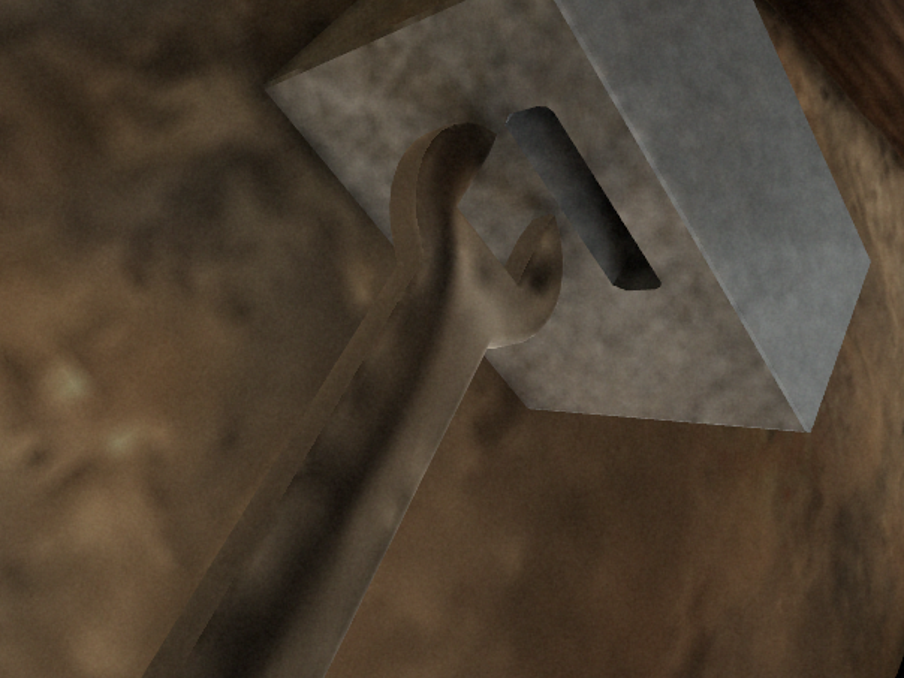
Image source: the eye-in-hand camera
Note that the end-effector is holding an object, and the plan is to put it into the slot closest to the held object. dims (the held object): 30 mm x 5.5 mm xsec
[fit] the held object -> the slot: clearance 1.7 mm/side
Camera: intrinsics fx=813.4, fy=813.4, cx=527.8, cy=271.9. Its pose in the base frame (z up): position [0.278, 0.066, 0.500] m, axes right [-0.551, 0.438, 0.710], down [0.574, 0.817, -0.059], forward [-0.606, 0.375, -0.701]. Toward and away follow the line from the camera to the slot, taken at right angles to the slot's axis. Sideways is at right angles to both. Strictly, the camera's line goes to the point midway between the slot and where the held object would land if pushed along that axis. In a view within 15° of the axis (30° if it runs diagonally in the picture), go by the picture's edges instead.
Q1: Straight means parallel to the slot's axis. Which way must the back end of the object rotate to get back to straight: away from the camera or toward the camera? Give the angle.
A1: Away from the camera, 10.9°

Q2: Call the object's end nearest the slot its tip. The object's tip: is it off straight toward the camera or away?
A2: Away, by 10.9°.

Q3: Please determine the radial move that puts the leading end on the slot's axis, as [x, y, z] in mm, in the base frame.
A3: [-1.2, 7.2, 8.0]

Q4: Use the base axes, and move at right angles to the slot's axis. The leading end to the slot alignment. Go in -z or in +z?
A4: +z

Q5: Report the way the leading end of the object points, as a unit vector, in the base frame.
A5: [-0.96, -0.16, -0.22]

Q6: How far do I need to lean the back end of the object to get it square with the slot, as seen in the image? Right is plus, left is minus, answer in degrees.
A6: -6.6°

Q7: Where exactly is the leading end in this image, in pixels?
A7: [514, 179]

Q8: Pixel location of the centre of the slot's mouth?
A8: [585, 206]

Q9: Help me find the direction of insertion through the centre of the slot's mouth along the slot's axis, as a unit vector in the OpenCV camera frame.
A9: [0.47, -0.70, 0.54]

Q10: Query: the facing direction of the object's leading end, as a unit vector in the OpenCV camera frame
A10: [0.30, -0.67, 0.68]

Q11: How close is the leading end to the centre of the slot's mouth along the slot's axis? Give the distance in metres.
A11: 0.0011 m

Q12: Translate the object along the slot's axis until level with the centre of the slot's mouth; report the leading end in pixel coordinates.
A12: [517, 174]

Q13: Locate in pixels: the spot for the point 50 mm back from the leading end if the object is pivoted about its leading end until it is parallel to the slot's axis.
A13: [293, 473]

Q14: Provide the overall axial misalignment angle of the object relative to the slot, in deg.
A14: 12.7°
